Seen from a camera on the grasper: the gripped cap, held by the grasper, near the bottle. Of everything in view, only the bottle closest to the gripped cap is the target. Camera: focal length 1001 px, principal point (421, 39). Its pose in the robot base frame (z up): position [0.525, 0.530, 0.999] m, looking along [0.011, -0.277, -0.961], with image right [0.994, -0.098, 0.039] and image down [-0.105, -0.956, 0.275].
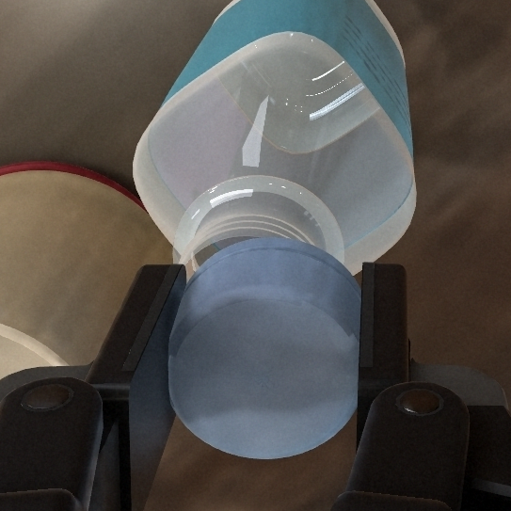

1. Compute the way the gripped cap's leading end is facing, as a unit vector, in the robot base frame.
[-0.01, 0.02, -1.00]
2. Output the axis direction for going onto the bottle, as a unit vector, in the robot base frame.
[0.00, 0.00, -1.00]
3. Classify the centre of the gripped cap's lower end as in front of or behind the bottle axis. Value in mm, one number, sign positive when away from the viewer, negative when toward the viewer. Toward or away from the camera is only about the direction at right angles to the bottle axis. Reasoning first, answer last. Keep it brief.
Leading end at (273, 320), bottle at (248, 300)
Gap along the axis ≈ 9.5 mm
Pushed straight on, it lands at (279, 290)
Its miss has a component of 15.5 px toward the viewer
Scale that way ≈ 5.15 px/mm
Offset = 15.5 / 5.15 = 3.0 mm
=> -3.0
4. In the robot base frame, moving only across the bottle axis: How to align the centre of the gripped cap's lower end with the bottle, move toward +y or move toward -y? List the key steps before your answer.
Move to the right ≈ -4.9 mm, along [0.95, -0.32, 0.00]
Move away from the viewer ≈ 3.0 mm, along [-0.32, -0.95, 0.00]
y: -4.9 × -0.32 + 3.0 × -0.95 = -1.3 mm
=> -y
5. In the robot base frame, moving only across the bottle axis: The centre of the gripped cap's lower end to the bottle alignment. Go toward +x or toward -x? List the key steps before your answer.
Move to the right ≈ -4.9 mm, along [0.95, -0.32, 0.00]
Move away from the viewer ≈ 3.0 mm, along [-0.32, -0.95, 0.00]
x: -4.9 × 0.95 + 3.0 × -0.32 = -5.6 mm
=> -x
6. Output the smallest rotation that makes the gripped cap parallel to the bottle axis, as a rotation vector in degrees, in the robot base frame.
[-1, -1, 0]
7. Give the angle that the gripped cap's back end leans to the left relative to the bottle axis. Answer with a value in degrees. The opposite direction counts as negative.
-1
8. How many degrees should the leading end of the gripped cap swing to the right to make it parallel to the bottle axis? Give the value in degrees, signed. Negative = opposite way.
1
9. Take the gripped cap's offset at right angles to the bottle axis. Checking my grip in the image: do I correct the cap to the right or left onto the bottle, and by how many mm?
Left, 4.9 mm
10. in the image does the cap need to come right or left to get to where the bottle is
left
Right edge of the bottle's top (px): (324, 314)
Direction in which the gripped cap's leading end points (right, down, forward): [-0.05, -0.29, 0.96]
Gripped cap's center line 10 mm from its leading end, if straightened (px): (267, 355)
